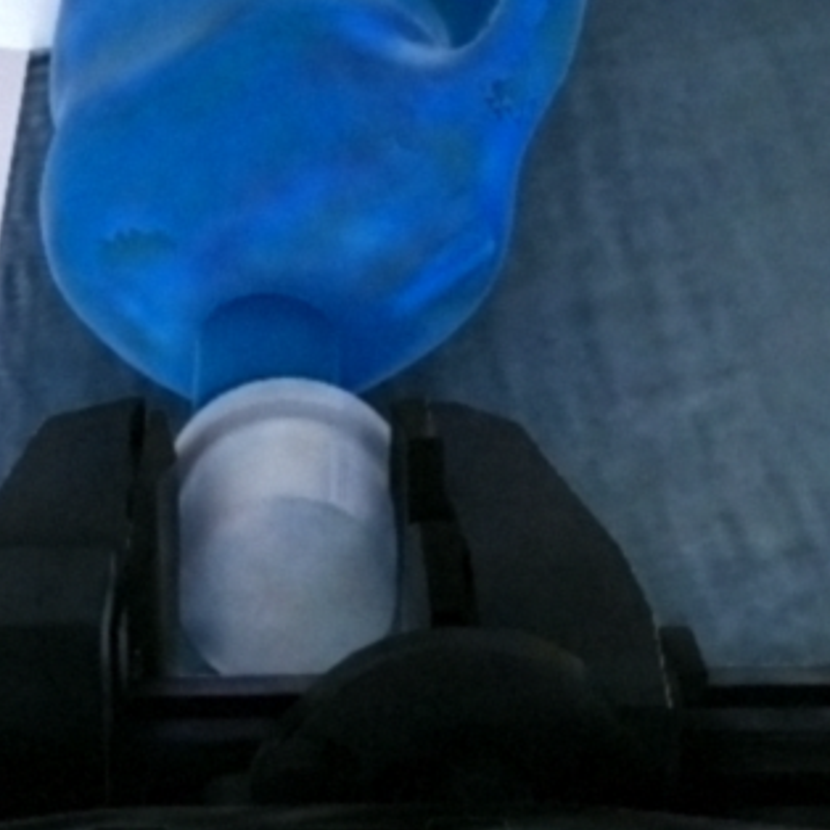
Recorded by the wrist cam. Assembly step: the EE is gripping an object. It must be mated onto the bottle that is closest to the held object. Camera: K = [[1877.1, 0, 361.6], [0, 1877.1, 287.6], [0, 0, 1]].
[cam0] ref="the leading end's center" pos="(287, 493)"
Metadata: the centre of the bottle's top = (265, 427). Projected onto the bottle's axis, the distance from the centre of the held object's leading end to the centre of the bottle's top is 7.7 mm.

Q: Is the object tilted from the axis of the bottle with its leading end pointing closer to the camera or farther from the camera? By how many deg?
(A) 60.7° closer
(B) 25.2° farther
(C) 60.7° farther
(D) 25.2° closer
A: B

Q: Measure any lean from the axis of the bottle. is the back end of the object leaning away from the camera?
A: no

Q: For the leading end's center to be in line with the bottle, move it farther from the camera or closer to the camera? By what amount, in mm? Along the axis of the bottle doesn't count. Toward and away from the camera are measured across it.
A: 1.5 mm closer

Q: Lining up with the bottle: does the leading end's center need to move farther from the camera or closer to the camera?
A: Closer
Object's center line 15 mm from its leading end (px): (286, 557)
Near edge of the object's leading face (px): (290, 375)
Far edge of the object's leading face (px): (284, 605)
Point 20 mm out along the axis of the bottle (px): (261, 578)
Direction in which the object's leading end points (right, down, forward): [-0.03, -0.30, 0.95]
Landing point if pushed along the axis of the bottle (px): (288, 437)
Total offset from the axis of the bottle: 2.9 mm
